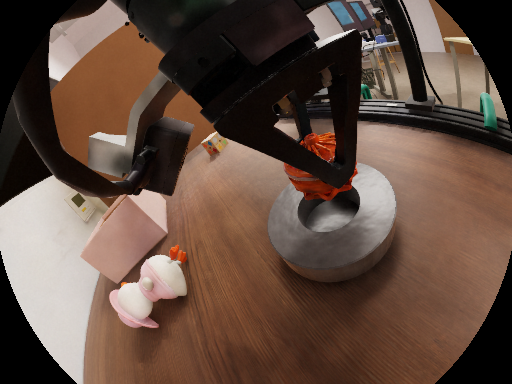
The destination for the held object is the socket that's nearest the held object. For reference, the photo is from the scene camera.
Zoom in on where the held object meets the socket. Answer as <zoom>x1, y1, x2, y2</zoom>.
<zoom>230, 120, 400, 290</zoom>
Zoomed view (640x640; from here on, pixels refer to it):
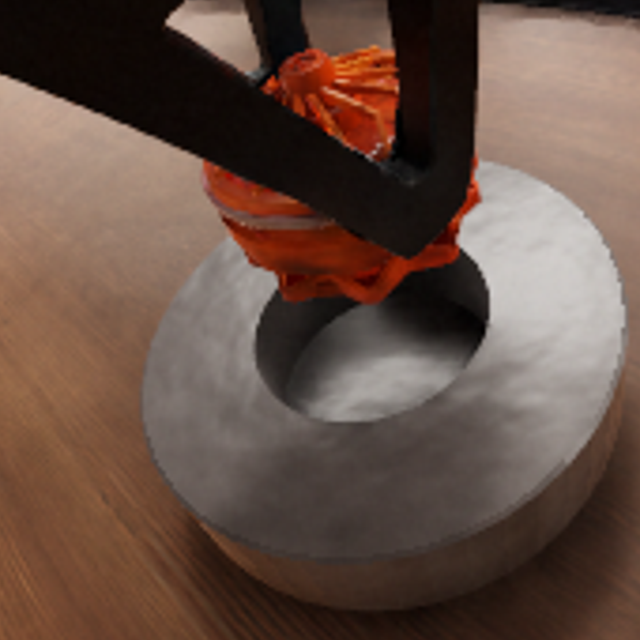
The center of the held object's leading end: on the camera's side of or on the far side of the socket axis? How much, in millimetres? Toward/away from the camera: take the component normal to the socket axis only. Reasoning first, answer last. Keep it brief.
Bottom at (361, 218), socket at (368, 316)
Gap along the axis ≈ 19.3 mm
Pushed straight in, it lands at (385, 283)
Its miss has a component of 24.2 px away from the camera
Scale that way ≈ 3.27 px/mm
Offset = 24.2 / 3.27 = 7.4 mm
Final answer: 7.4 mm to the far side
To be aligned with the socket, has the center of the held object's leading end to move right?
No
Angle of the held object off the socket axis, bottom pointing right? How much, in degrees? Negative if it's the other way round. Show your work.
Bottom at (361, 218)
30 mm back along its center line: (314, 91)
If it were straight, that would be at (312, 93)
The difference has a component of 3.1 px right
At about 5.5 px/mm, that's 3.1 / 5.5 = 0.6 mm
Its tail end leans asin(0.6 / 30) = 1° that way, so its bottom points left
Final answer: -1
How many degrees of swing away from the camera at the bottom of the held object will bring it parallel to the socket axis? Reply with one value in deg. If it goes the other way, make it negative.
1
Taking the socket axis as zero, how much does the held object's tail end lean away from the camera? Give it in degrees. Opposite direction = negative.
1
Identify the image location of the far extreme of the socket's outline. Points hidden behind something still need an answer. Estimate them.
(342, 241)
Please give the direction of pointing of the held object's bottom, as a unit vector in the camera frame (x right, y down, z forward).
[0.48, 0.71, 0.52]
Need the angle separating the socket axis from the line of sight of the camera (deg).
44
